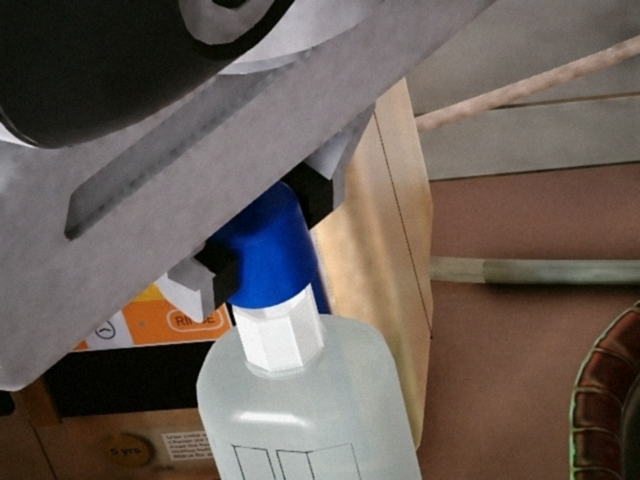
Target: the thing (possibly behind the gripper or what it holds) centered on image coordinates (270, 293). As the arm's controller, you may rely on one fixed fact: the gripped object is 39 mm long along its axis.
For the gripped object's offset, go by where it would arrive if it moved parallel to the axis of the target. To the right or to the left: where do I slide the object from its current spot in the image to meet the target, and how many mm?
To the left, 0.8 mm

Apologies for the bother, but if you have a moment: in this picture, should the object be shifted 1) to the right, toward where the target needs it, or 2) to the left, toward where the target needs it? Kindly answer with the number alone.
2

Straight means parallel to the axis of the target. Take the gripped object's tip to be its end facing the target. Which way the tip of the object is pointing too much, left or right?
It points too much to the right.

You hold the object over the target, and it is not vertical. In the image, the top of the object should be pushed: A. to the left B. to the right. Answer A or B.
B

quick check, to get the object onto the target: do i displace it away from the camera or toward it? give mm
toward the camera, 4.0 mm

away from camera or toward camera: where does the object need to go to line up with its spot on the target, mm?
toward camera, 4.0 mm

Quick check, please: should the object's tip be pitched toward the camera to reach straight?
No
